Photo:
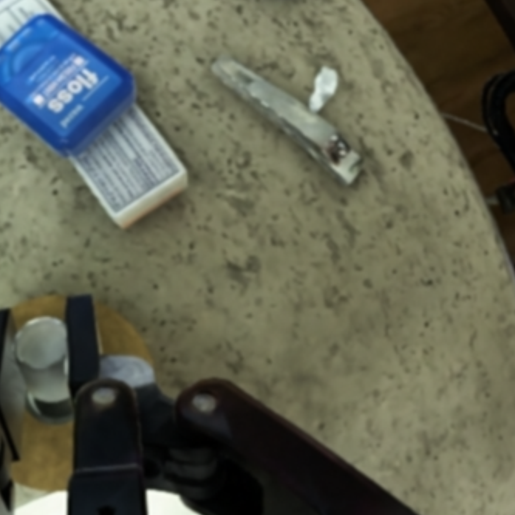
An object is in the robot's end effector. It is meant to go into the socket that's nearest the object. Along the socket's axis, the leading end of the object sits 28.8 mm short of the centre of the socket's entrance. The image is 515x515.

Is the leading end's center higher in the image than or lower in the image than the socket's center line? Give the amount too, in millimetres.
higher, 0.6 mm

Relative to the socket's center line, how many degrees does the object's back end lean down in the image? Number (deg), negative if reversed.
-14

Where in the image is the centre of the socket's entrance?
(56, 390)

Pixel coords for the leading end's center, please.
(54, 373)

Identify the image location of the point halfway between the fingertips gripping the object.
(46, 332)

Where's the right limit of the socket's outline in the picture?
(85, 389)

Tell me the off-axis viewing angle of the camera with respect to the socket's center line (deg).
11°

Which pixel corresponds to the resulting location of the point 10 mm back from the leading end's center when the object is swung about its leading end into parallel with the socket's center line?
(49, 366)

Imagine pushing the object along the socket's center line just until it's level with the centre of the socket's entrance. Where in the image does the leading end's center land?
(64, 388)

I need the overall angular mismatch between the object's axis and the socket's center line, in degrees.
14°
